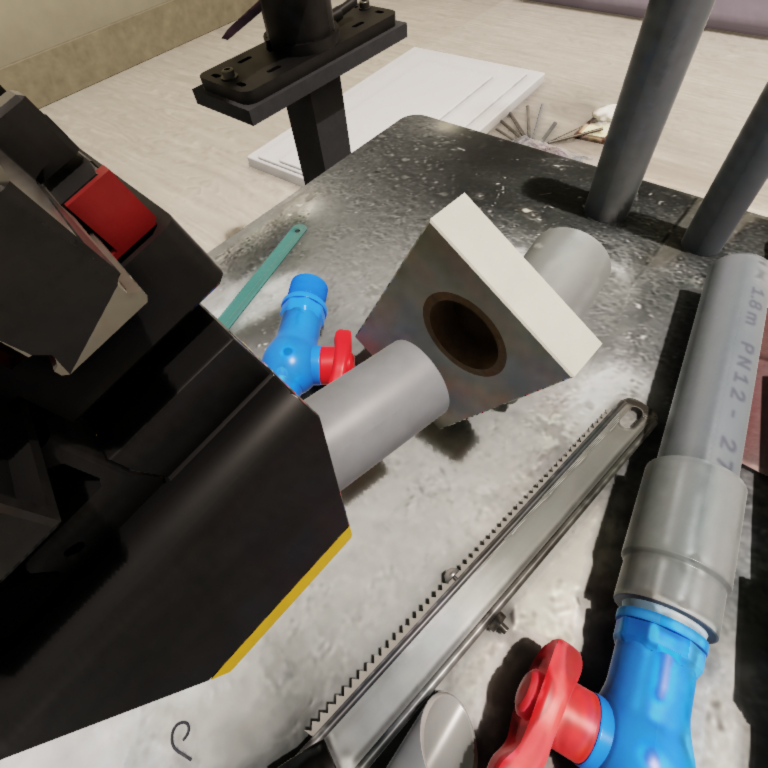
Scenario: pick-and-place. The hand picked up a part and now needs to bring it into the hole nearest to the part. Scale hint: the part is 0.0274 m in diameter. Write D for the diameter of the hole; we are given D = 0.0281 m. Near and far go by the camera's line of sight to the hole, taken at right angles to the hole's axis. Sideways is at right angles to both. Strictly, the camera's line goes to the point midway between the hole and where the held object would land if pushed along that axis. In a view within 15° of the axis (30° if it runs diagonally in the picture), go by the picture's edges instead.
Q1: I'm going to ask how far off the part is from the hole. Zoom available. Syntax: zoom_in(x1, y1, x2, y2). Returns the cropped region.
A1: zoom_in(270, 220, 530, 480)
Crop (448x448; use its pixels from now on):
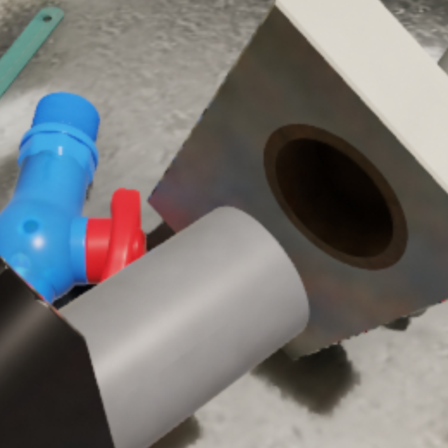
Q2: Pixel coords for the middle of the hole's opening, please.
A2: (331, 200)
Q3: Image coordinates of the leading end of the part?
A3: (257, 270)
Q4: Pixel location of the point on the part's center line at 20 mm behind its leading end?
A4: (171, 330)
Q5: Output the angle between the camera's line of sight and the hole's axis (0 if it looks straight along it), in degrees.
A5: 57
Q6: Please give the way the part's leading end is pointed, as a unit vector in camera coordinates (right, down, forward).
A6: [0.77, -0.53, 0.35]
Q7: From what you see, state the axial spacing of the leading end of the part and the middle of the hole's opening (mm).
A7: 21.3
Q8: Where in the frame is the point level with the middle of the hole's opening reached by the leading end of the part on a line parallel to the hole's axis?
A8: (329, 202)
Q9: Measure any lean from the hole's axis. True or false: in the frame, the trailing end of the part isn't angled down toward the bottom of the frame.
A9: True
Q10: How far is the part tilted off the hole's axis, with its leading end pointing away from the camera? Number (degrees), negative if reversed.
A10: 0
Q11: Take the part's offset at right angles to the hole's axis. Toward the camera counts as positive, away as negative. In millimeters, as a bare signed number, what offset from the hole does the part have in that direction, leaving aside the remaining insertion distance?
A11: -1.0
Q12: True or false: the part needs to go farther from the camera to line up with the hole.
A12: False
